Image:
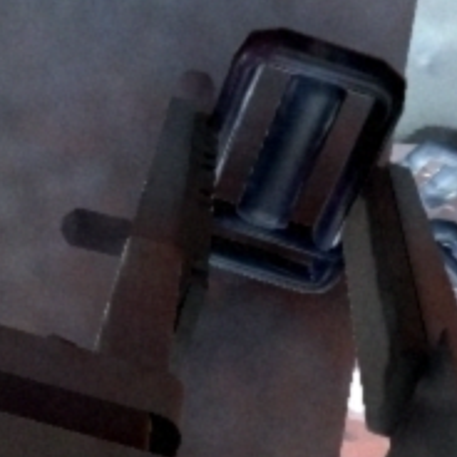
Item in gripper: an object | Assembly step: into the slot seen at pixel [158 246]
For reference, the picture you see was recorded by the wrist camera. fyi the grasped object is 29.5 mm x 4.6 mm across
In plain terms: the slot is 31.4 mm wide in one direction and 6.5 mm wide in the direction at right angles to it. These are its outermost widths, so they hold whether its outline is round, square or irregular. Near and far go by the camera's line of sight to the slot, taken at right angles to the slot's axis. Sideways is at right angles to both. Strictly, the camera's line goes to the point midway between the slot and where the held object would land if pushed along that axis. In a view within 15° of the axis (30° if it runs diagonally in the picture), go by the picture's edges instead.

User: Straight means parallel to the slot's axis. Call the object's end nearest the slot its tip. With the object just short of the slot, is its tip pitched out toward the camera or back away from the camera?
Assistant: Out toward the camera

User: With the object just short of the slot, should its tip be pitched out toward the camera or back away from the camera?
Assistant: Back away from the camera

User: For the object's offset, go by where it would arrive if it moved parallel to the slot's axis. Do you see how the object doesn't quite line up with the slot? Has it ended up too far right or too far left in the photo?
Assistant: It's ended up too far right.

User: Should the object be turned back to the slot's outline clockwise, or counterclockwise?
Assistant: counterclockwise

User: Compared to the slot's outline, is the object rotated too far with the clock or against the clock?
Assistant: with

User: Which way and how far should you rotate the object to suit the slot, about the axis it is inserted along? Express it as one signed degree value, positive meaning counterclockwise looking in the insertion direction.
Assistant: +2°
